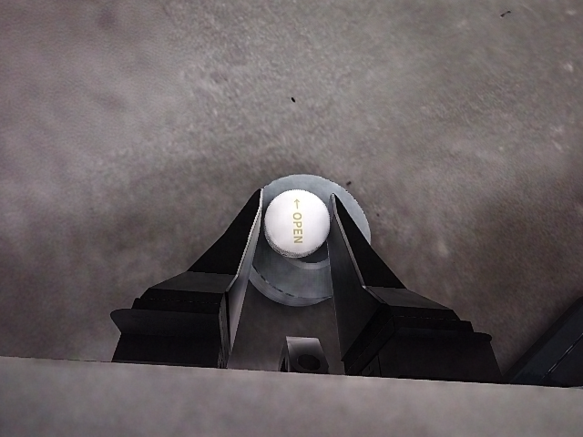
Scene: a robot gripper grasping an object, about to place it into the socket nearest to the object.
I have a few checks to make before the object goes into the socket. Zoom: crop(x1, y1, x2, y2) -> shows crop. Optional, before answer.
crop(200, 160, 360, 320)
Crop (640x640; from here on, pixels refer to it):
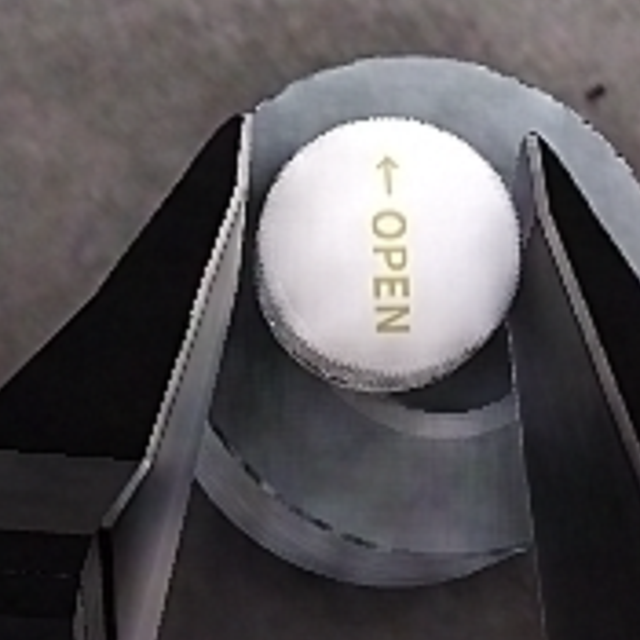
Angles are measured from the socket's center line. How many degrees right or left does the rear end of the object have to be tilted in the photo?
5° right.
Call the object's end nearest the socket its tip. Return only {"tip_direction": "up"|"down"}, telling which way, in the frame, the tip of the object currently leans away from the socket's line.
{"tip_direction": "up"}
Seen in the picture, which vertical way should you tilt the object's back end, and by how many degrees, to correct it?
Up, 8°
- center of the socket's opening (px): [437, 289]
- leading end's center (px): [378, 269]
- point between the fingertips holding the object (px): [390, 147]
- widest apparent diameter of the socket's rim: 252 px
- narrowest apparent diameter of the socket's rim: 230 px
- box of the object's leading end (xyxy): [254, 151, 499, 392]
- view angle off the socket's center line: 23 deg
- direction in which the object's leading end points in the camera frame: [-0.10, 0.22, 0.97]
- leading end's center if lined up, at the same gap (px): [448, 275]
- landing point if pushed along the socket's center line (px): [369, 284]
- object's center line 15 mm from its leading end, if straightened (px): [404, 226]
